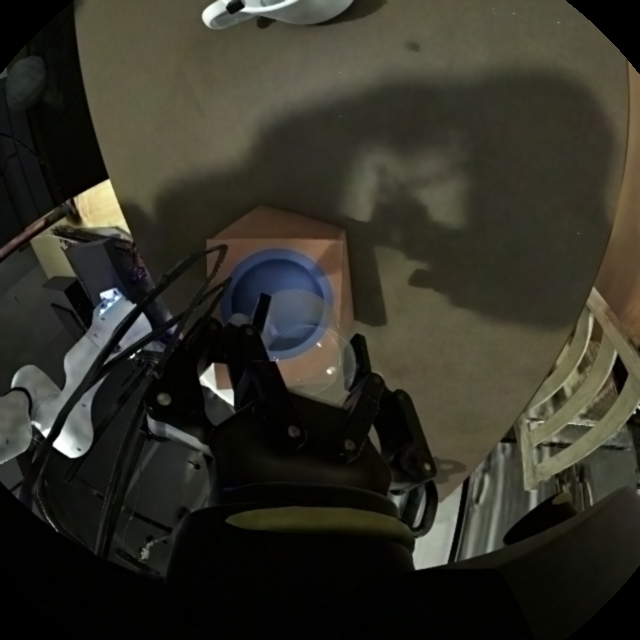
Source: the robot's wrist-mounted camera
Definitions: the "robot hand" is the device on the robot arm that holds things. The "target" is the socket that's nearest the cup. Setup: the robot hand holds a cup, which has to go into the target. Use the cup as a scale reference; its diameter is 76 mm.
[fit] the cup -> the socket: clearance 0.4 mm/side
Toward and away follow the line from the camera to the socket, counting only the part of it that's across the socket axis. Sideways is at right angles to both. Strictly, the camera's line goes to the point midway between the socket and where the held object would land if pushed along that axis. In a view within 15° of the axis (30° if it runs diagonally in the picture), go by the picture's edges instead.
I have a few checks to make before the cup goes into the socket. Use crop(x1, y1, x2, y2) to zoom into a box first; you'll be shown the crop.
crop(220, 230, 430, 440)
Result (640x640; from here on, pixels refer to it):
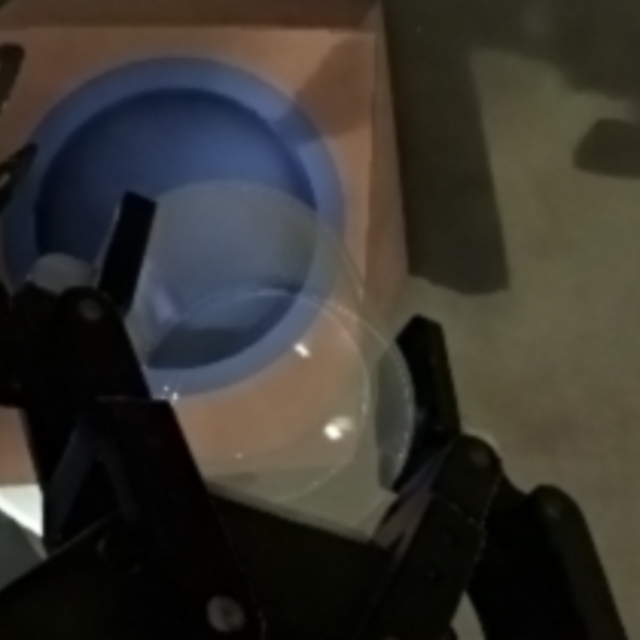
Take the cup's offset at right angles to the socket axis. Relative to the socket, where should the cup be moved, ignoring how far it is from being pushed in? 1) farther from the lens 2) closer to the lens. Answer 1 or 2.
2
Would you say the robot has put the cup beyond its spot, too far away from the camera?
Yes
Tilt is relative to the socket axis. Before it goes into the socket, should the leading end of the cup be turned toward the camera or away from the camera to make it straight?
toward
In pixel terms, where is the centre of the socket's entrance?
(176, 233)
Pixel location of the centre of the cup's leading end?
(225, 323)
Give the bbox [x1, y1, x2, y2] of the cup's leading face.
[81, 179, 364, 457]
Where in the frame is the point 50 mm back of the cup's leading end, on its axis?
(251, 375)
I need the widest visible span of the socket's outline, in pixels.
288 px
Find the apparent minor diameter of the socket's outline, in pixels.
278 px
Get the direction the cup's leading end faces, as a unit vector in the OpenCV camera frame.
[-0.20, -0.16, 0.97]
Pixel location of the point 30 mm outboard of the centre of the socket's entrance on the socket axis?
(189, 260)
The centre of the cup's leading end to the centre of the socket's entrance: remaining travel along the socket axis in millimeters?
Can't tell exactly when looking along the axis: about 0 to 18 mm. A side view would help.
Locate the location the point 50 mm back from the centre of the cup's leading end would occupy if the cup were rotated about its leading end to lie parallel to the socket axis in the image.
(262, 397)
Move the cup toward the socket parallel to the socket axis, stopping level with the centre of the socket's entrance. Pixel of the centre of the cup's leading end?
(220, 314)
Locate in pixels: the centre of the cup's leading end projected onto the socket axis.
(180, 240)
